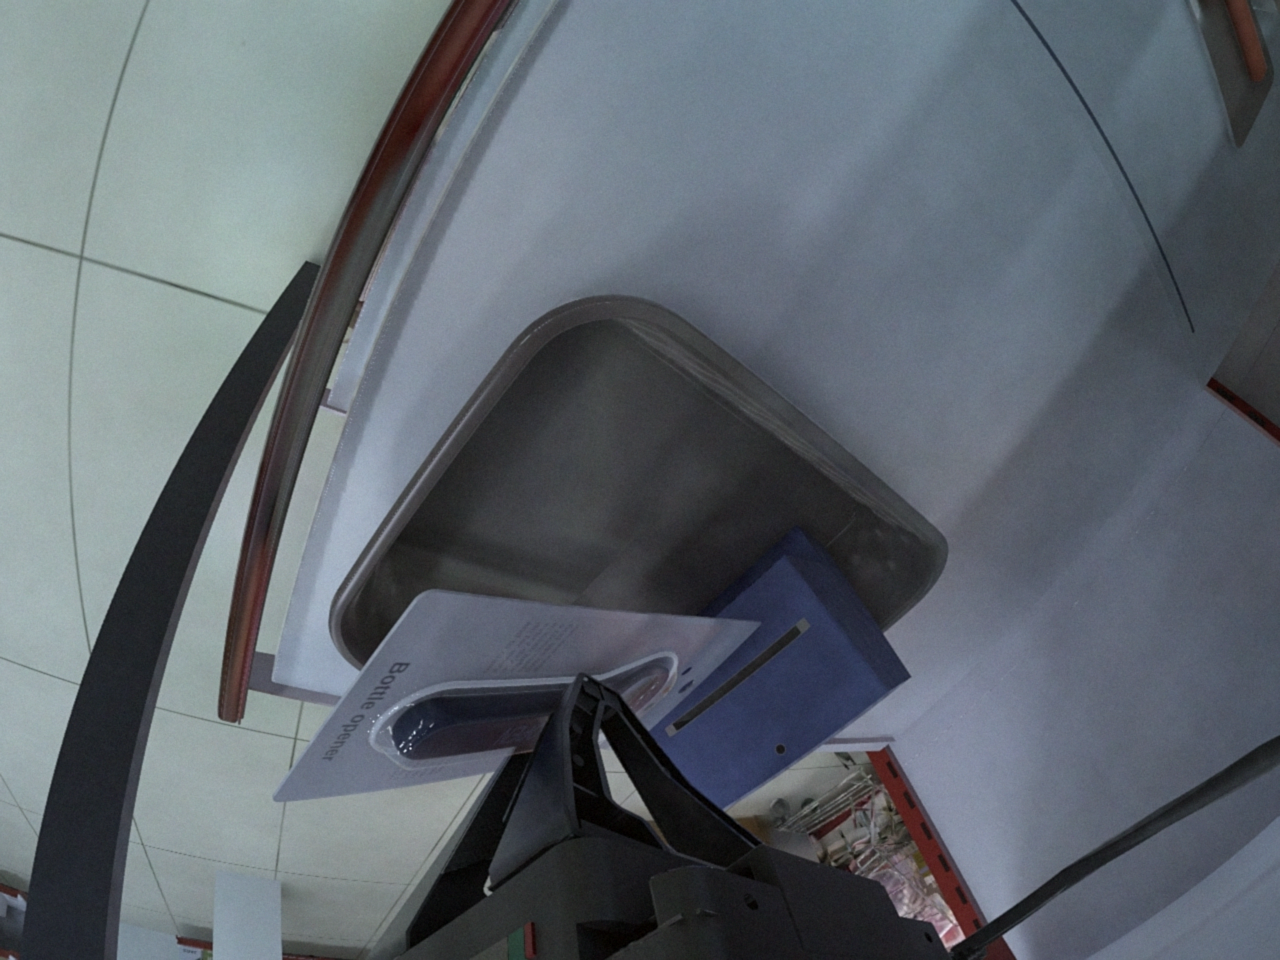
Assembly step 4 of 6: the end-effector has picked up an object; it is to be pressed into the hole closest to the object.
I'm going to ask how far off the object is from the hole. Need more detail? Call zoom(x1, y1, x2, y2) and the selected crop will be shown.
zoom(230, 210, 960, 940)
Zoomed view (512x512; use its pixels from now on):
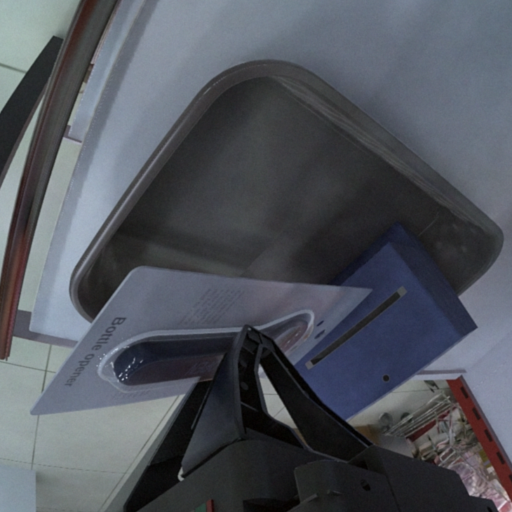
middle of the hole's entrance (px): (353, 330)
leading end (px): (328, 332)
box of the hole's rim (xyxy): [310, 291, 401, 365]
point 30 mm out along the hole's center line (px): (331, 335)
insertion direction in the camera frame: [0.55, 0.19, 0.81]
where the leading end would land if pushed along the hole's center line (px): (352, 327)
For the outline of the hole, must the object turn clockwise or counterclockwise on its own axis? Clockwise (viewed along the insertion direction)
clockwise
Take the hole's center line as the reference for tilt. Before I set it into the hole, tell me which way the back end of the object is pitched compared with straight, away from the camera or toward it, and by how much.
Toward the camera by 4°
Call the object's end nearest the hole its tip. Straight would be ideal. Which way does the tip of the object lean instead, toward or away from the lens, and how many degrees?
Away from the lens, 4°
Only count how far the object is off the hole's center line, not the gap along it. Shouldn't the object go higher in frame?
No
